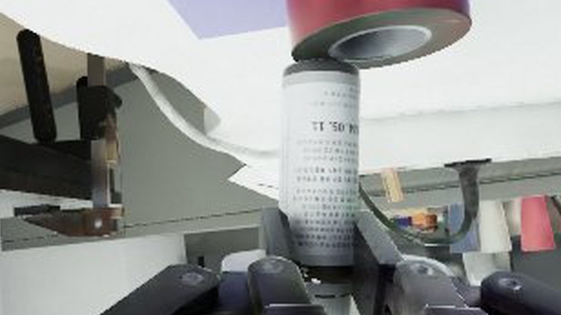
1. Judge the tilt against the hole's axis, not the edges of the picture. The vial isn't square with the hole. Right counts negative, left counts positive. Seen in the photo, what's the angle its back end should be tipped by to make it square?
-7°
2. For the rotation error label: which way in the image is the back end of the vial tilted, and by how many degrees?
Left, 7°
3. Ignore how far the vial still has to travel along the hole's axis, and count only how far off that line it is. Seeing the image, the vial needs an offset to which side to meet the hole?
The right
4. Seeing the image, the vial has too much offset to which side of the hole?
The left
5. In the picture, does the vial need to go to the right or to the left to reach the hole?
It needs to go to the right.
